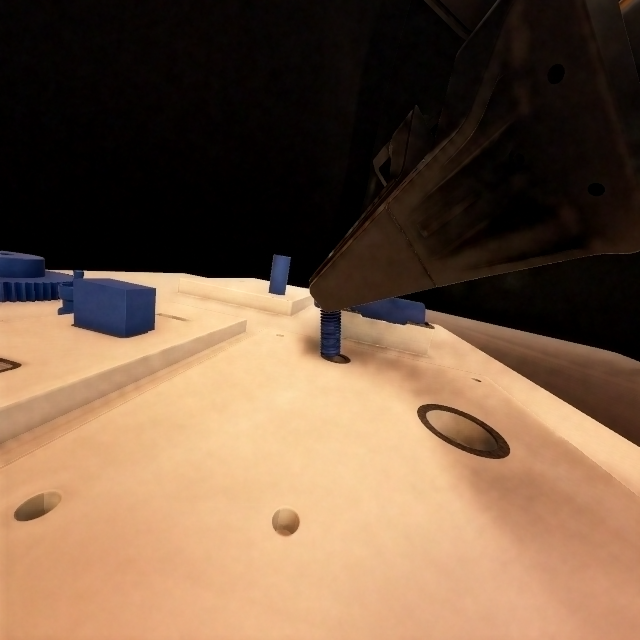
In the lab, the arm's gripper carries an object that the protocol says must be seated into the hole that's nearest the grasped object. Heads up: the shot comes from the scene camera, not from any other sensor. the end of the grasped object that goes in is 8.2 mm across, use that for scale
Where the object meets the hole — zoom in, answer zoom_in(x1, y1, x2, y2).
zoom_in(270, 290, 370, 390)
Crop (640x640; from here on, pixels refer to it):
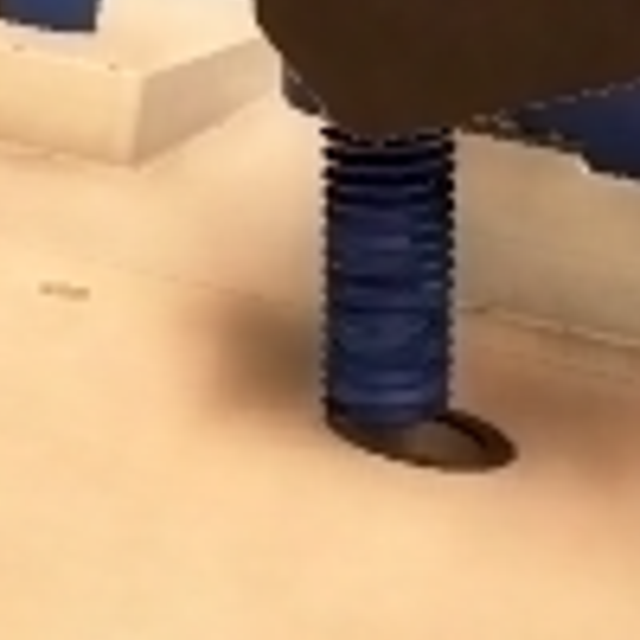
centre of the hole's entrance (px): (419, 431)
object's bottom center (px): (386, 403)
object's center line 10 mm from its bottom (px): (389, 256)
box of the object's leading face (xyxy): [322, 377, 451, 432]
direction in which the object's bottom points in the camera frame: [0.00, 0.96, 0.29]
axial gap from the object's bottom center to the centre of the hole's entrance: 2 mm
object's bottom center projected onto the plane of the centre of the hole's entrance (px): (381, 430)
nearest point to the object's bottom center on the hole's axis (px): (425, 405)
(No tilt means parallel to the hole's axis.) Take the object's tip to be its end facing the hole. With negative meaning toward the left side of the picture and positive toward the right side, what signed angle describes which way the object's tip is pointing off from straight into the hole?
+9°
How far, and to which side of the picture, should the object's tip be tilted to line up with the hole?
9° to the left
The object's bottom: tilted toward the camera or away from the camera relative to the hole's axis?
away
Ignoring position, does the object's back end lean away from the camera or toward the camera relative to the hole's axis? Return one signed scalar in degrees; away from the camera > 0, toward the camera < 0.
-7
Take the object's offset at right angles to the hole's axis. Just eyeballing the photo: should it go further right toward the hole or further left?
It should go further right.
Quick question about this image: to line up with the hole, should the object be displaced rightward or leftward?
It should be displaced rightward.
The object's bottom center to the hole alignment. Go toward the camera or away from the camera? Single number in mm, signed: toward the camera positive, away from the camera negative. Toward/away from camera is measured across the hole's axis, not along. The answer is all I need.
-1
